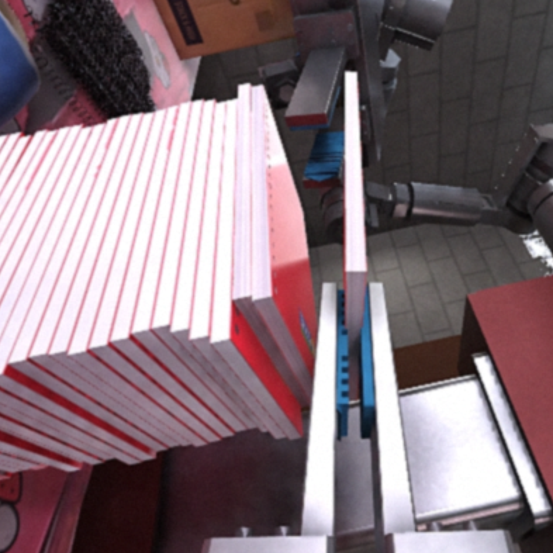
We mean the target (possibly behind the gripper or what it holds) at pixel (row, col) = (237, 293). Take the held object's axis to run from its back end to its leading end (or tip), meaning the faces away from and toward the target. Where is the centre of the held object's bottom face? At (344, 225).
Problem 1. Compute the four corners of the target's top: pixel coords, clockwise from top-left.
(263, 83), (303, 211), (327, 409), (272, 296)
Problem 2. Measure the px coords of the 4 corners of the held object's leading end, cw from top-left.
(345, 71), (345, 271), (343, 401), (343, 205)
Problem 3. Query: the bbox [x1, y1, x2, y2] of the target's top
[263, 83, 327, 409]
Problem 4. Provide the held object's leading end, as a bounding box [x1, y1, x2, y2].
[343, 71, 345, 401]
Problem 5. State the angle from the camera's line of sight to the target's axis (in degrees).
82.8
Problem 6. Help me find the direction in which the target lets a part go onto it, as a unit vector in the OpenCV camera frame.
[-0.98, 0.21, -0.01]
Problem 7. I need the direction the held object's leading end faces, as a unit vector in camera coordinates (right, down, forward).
[-1.00, -0.01, -0.05]
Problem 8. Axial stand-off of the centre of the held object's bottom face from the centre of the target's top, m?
0.0233 m
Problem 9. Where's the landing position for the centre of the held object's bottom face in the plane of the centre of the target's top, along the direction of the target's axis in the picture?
(293, 236)
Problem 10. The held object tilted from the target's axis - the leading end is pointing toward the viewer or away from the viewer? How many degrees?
0.6 degrees toward
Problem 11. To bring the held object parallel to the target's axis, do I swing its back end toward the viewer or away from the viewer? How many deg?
0.6 degrees toward
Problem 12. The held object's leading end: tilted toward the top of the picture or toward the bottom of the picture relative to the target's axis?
Up
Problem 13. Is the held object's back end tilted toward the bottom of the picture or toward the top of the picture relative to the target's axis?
Down
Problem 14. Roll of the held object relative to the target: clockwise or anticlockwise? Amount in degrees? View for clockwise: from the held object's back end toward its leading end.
1.4 degrees clockwise
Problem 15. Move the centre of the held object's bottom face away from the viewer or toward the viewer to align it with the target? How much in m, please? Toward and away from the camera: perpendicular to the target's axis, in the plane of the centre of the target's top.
Hard to tell from this view: probably between 0.0080 m toward and 0.0130 m away. A closer look or another angle would help.
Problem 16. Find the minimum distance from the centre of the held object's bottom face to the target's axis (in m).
0.0014
